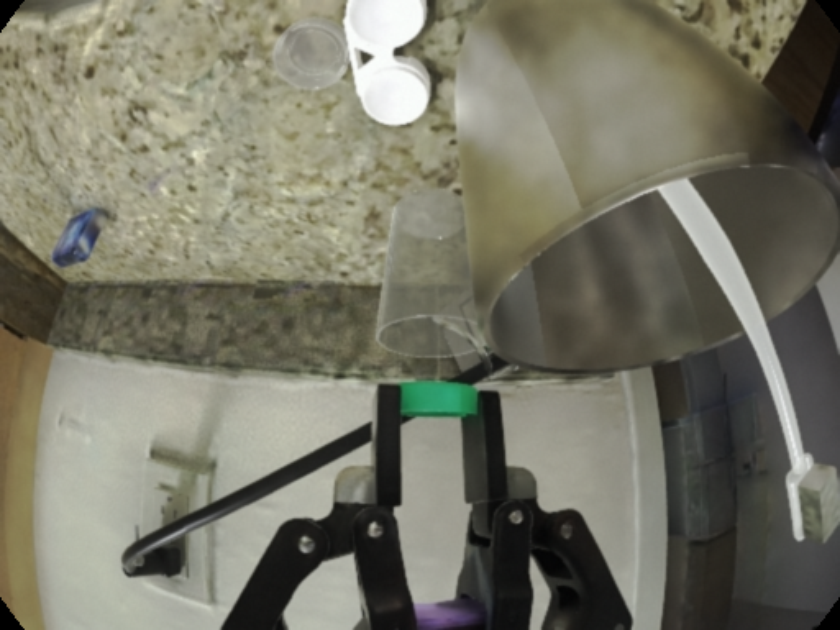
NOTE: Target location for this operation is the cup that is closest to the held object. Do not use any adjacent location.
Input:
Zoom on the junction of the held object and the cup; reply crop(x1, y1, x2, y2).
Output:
crop(280, 130, 610, 460)
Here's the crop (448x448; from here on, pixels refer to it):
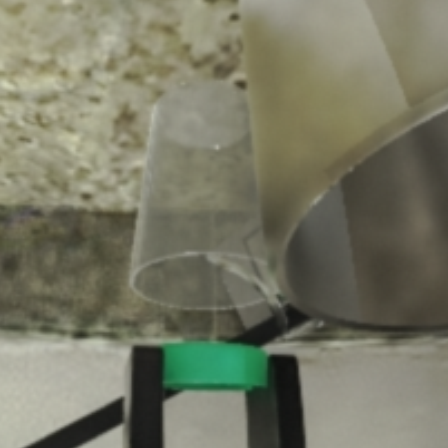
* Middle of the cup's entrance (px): (207, 285)
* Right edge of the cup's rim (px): (280, 284)
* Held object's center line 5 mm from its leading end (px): (207, 370)
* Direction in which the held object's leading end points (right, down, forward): [0.04, -0.94, 0.35]
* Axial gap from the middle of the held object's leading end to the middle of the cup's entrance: 30.0 mm
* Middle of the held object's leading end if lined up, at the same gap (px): (207, 373)
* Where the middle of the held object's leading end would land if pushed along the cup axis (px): (207, 245)
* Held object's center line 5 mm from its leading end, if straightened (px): (208, 369)
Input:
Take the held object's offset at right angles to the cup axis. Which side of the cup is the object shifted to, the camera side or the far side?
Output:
The camera side, 31.0 mm.
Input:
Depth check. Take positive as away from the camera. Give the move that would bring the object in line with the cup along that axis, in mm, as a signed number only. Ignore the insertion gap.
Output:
+31.0
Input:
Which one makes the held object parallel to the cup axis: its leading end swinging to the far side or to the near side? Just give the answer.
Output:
Far side
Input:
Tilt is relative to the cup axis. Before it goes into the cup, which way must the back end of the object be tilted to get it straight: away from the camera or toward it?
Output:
The back end must be tilted 5° toward the camera.
